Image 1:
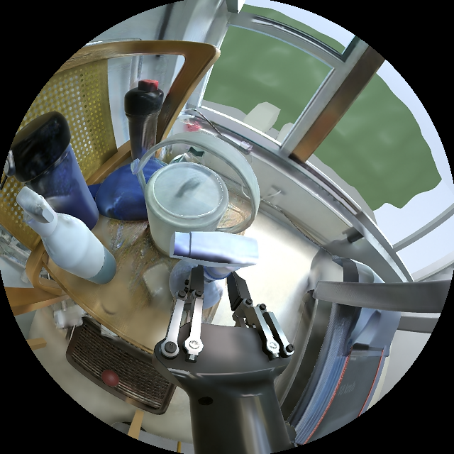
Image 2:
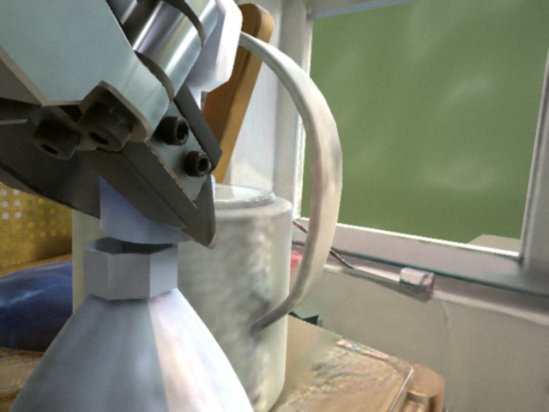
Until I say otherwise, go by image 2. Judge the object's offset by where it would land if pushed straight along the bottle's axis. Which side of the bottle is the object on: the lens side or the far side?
the far side
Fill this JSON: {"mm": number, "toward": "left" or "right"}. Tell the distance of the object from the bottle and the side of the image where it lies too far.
{"mm": 7.1, "toward": "right"}
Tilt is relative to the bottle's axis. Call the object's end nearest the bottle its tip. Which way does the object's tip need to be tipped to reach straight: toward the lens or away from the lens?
Toward the lens, by 7°.
